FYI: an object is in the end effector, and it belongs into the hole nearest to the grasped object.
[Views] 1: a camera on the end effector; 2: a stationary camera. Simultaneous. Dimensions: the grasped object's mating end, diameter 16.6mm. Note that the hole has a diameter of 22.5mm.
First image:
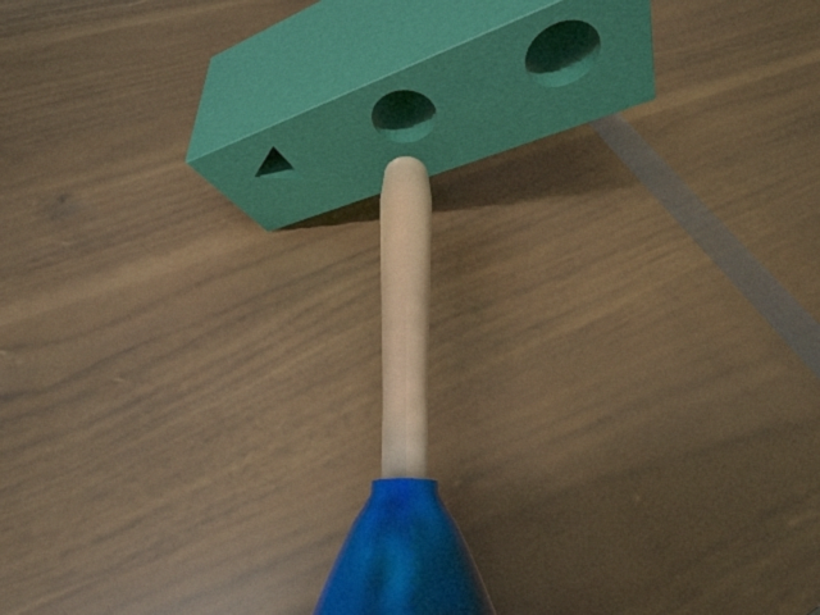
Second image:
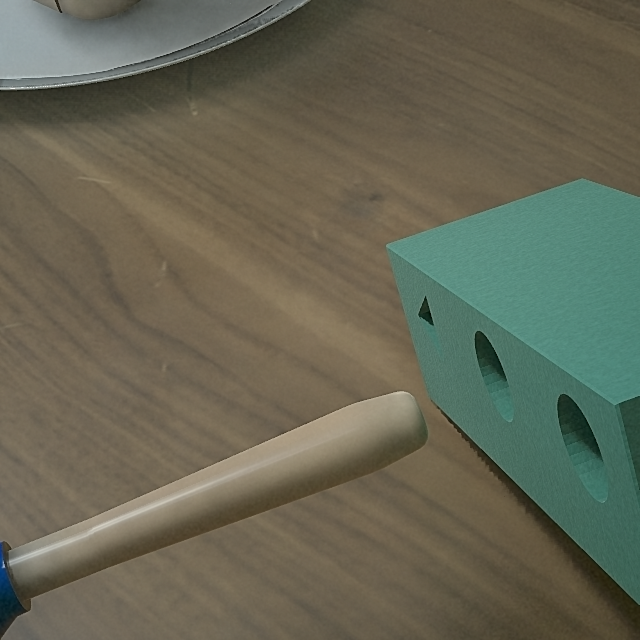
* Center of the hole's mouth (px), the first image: [404, 117]
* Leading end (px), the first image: [406, 166]
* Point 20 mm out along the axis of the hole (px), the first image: [405, 160]
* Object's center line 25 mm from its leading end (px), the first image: [405, 230]
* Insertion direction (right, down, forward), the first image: [-0.02, -0.88, 0.48]
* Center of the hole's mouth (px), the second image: [493, 376]
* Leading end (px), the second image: [421, 414]
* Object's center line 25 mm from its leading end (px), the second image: [321, 454]
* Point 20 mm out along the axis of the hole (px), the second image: [413, 404]
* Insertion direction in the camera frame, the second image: [0.94, -0.32, 0.13]
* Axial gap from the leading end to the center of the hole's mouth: 18.7 mm
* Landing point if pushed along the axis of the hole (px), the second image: [495, 388]
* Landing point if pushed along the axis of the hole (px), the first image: [405, 126]
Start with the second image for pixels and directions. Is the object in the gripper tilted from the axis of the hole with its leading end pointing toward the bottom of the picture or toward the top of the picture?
Up
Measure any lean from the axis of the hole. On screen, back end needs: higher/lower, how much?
Higher, 2°
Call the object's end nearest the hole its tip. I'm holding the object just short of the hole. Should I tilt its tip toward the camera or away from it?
Away from the camera.
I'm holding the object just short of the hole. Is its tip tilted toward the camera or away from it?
Toward the camera.
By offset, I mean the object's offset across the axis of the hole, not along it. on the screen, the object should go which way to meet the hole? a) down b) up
b
